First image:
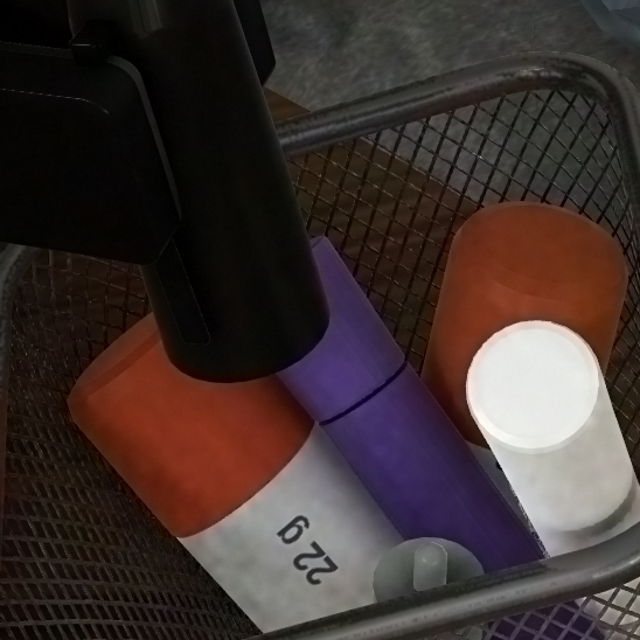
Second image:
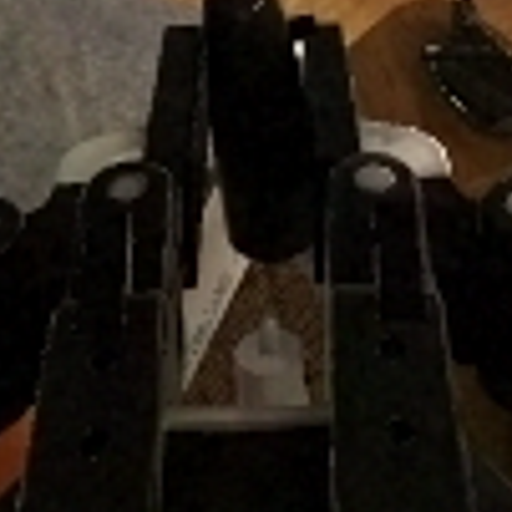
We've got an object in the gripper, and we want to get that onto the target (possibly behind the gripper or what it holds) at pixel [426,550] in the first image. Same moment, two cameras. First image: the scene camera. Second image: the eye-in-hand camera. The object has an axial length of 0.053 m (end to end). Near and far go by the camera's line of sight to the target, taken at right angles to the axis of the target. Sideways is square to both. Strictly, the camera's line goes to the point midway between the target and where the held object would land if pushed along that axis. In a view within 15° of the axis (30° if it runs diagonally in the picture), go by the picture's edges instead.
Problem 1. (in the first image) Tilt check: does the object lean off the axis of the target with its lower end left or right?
left

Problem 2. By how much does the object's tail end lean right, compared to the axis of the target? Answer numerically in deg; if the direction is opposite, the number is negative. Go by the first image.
9

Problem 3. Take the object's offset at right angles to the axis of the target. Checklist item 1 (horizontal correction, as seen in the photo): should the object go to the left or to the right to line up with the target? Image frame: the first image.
Right

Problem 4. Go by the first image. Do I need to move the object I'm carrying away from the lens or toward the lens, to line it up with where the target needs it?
I need to move it toward the lens.

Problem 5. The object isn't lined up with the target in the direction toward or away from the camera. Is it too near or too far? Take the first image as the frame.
Too far

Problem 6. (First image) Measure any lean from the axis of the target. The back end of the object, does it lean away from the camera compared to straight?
Yes

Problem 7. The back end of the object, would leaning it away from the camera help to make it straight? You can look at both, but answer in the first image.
No
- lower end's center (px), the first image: [247, 329]
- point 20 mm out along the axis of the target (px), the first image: [373, 444]
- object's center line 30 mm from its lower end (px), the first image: [176, 98]
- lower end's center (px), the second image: [276, 222]
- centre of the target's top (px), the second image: [267, 322]
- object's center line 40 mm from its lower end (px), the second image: [247, 44]
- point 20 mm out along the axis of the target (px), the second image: [268, 258]
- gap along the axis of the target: 4.01 cm
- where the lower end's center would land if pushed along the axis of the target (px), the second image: [273, 358]
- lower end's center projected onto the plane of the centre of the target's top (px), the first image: [366, 552]

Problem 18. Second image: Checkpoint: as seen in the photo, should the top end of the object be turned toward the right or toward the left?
right

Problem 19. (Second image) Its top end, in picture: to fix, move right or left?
right
